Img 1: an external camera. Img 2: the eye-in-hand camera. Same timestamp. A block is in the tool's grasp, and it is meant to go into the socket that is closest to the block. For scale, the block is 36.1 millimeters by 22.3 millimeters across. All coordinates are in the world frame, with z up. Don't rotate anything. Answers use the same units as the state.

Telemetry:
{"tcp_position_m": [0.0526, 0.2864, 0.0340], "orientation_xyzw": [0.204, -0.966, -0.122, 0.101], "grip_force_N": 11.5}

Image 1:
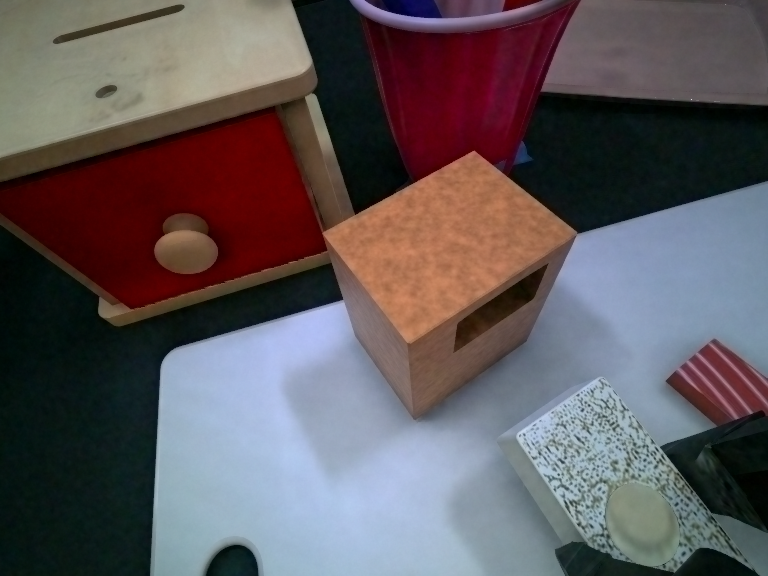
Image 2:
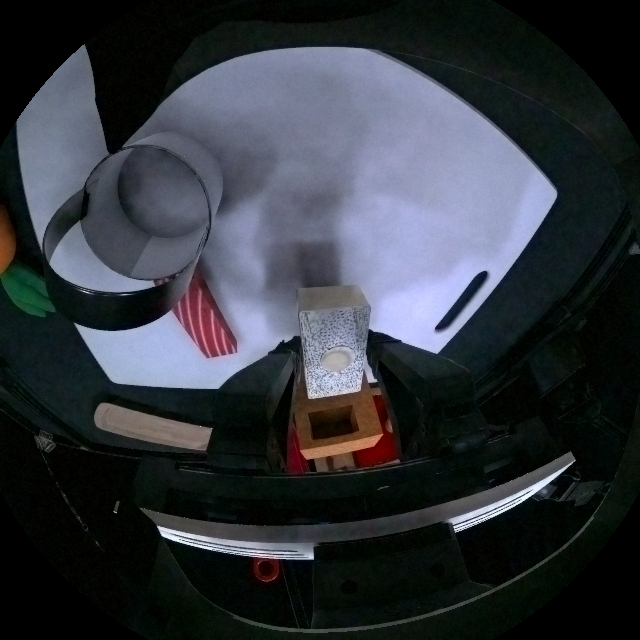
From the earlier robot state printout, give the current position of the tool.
[0.0526, 0.2864, 0.0340]
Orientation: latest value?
[0.204, -0.966, -0.122, 0.101]
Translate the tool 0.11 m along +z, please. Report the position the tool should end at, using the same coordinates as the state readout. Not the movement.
[0.0526, 0.2864, 0.1440]
